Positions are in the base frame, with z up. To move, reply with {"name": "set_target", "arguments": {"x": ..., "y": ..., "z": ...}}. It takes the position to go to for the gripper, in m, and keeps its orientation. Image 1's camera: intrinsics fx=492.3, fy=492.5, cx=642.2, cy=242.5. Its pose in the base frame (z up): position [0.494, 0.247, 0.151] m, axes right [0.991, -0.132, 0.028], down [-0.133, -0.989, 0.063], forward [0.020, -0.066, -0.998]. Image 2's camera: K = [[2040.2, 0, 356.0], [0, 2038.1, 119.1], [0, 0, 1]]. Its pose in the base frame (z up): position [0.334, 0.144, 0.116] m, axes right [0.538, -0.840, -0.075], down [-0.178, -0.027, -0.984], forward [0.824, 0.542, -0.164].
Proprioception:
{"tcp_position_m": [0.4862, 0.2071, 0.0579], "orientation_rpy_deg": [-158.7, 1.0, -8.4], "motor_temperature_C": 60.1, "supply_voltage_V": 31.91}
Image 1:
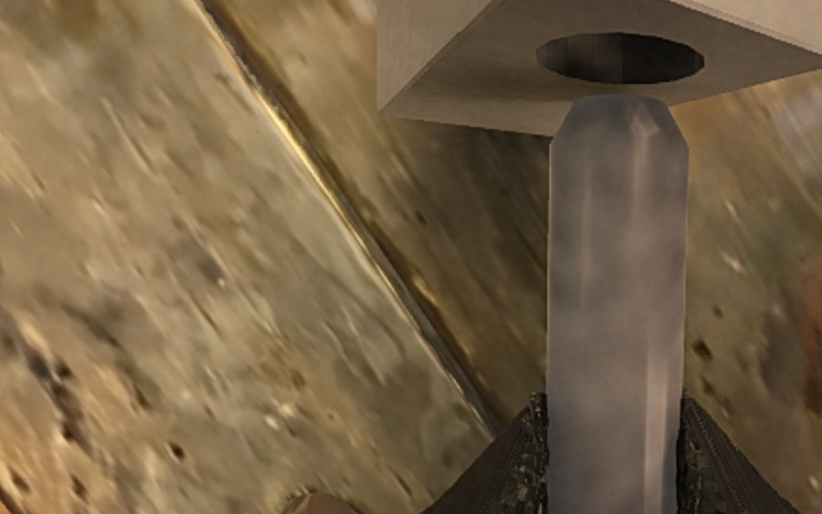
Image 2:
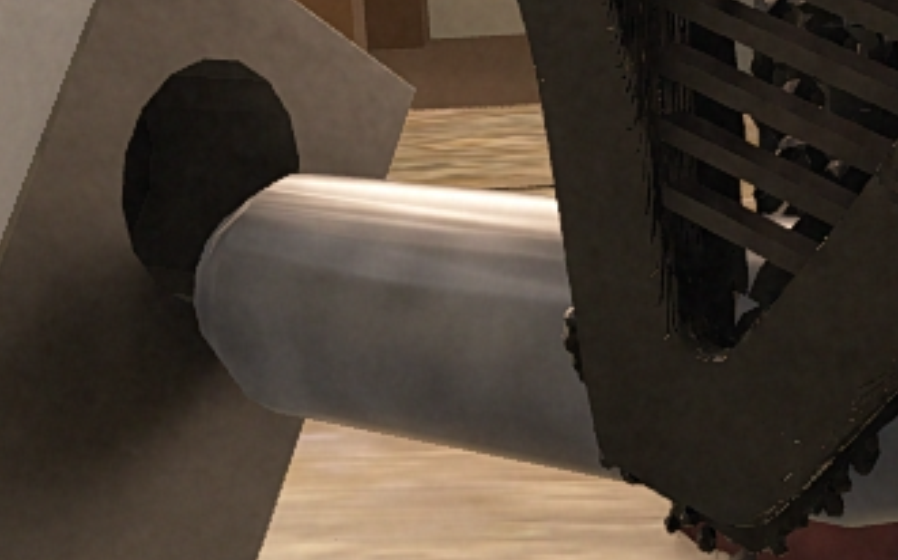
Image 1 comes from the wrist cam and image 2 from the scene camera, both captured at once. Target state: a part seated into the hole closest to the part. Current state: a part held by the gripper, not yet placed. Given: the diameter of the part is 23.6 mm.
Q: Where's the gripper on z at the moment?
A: 0.0579 m
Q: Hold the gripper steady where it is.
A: {"name": "set_target", "arguments": {"x": 0.4862, "y": 0.2071, "z": 0.0579}}
